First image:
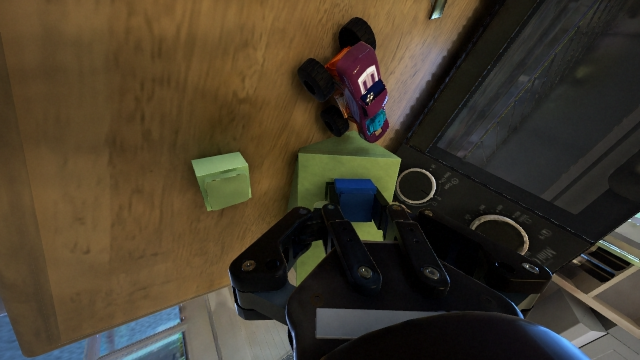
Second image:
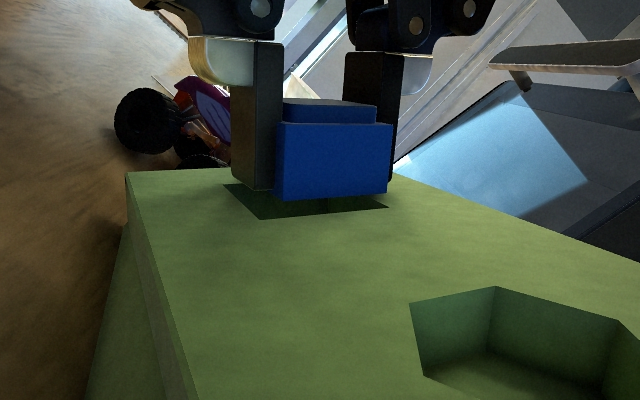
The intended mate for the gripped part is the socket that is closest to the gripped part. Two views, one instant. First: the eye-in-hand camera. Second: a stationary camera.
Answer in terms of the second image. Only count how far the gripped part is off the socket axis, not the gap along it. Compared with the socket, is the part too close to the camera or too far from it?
Too far

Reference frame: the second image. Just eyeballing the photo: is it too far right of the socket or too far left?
It's too far right.

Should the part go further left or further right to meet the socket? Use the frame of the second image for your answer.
left

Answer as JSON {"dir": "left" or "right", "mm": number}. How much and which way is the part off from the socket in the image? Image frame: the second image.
{"dir": "right", "mm": 2.8}
